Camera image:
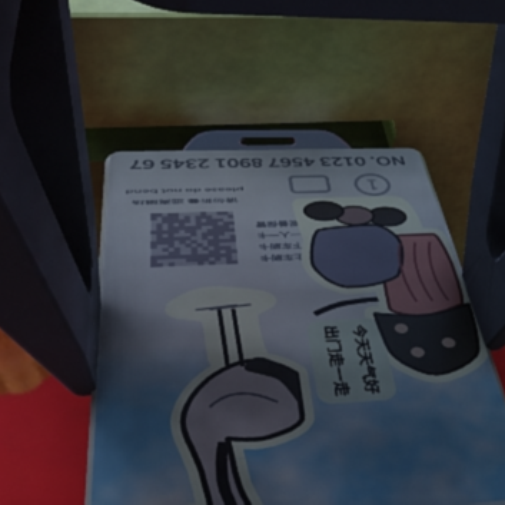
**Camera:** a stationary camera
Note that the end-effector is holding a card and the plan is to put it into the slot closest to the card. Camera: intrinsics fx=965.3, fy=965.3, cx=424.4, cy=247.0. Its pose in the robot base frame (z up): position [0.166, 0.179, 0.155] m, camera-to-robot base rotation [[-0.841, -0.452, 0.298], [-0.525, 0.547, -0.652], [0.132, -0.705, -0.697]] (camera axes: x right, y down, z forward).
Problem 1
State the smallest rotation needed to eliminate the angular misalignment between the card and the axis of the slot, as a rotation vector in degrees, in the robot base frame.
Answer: [-3, -3, 1]
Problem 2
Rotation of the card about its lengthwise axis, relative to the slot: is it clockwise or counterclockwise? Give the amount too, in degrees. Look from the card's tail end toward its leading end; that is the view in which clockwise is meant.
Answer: Clockwise, 1 degree
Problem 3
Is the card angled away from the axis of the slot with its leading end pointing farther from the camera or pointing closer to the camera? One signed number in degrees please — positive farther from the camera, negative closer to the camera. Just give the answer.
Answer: +4
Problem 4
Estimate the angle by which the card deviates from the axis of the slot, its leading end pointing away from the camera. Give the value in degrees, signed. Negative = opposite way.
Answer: +4
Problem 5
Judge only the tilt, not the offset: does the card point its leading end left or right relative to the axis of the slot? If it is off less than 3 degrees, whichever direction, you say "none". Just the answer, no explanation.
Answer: none
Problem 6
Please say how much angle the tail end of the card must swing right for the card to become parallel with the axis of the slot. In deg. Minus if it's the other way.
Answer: +1
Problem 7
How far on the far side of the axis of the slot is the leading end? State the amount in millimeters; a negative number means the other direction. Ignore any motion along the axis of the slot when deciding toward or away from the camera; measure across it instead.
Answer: -2.2
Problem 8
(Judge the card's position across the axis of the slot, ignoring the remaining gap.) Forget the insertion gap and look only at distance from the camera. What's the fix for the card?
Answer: Move it away from the camera.
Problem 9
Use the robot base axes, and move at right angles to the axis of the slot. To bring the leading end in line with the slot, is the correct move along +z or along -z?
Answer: -z
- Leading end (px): (266, 131)
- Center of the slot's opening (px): (233, 140)
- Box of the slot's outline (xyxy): [54, 120, 398, 162]
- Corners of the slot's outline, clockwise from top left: (54, 129), (398, 120), (393, 151), (59, 162)
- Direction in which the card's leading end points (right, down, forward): [-0.20, -0.66, 0.72]
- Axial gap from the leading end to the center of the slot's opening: 1.1 mm
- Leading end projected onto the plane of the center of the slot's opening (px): (265, 127)
